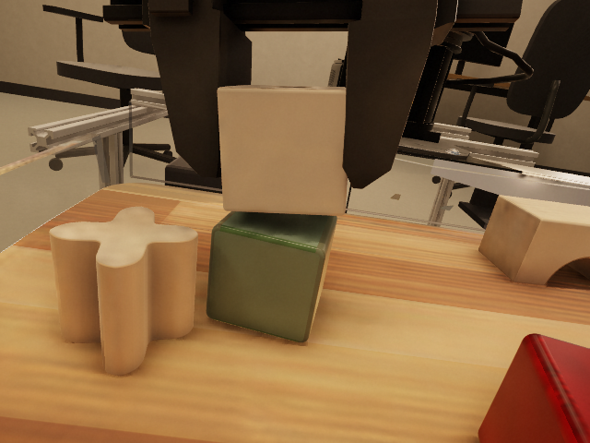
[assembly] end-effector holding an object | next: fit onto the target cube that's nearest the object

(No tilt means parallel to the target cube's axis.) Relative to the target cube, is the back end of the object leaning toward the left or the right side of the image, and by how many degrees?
Toward the left side, 8 degrees
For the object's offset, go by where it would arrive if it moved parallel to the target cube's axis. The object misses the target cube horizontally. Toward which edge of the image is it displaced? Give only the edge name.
right
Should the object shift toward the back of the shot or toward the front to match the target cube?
Toward the front
